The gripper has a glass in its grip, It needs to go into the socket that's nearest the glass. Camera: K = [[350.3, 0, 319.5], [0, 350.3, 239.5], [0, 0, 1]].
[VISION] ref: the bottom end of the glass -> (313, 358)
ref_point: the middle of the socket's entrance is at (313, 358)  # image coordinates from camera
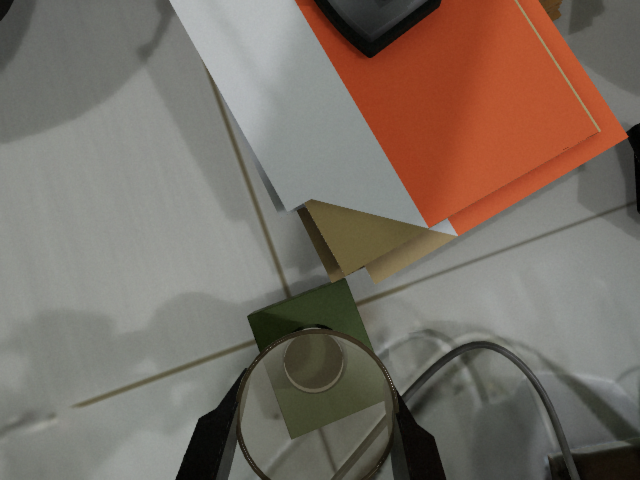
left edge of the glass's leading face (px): (283, 358)
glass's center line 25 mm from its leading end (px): (314, 368)
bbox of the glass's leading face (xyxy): [283, 328, 343, 389]
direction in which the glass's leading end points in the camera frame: [-0.03, 0.10, 0.99]
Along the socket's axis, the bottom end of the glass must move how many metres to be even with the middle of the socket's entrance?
Can't tell exactly when looking along the axis: probably 0.004 to 0.030 m. A look from the side would settle it.
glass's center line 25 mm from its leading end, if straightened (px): (314, 368)
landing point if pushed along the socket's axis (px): (313, 355)
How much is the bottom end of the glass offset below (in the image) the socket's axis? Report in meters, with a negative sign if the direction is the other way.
-0.002
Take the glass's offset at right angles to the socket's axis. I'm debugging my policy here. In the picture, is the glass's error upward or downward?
Upward
